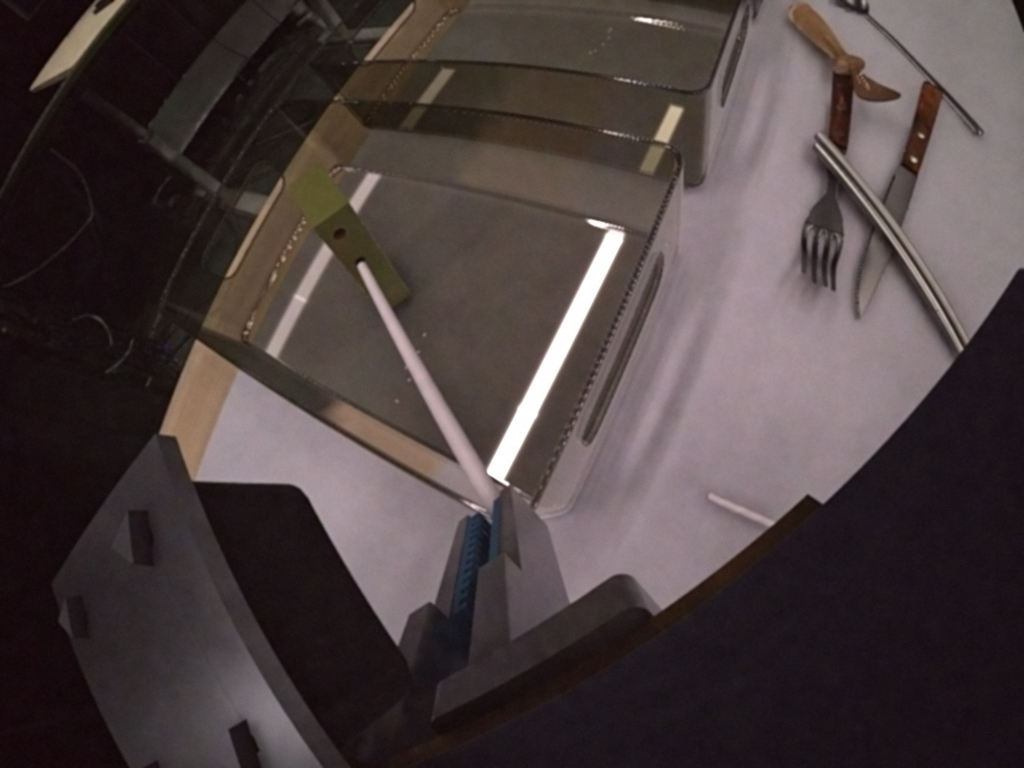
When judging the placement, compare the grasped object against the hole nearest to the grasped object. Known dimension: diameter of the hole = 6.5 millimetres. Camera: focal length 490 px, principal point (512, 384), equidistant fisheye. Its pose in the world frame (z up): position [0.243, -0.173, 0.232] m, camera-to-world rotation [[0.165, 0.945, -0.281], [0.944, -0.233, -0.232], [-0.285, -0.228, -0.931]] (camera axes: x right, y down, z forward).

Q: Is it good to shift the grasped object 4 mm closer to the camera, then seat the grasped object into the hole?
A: No. Tilt the grasped object's tail end 3° right and 9° farther from the camera, pivoting on its leading end. Then make that move, and guide it straight in.
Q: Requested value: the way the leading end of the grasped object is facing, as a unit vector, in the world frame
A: [-0.89, -0.42, -0.17]
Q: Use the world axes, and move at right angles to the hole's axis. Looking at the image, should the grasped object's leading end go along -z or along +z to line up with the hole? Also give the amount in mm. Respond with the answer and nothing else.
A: +z, 4 mm
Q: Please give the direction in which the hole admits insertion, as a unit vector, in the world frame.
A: [-0.90, -0.45, 0.00]
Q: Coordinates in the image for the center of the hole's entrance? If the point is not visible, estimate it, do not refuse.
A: (339, 233)
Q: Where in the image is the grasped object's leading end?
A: (361, 265)
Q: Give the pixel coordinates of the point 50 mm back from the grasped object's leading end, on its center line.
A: (400, 339)
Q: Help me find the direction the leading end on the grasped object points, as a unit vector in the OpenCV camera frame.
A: [-0.49, -0.71, 0.51]
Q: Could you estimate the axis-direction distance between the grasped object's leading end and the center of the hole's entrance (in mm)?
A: 21 mm
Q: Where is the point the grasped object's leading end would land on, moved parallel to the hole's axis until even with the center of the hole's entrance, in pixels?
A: (343, 237)
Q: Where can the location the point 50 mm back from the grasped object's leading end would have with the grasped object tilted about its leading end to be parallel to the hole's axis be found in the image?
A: (414, 345)
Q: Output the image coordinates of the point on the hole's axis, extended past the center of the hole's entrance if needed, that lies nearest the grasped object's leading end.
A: (357, 261)
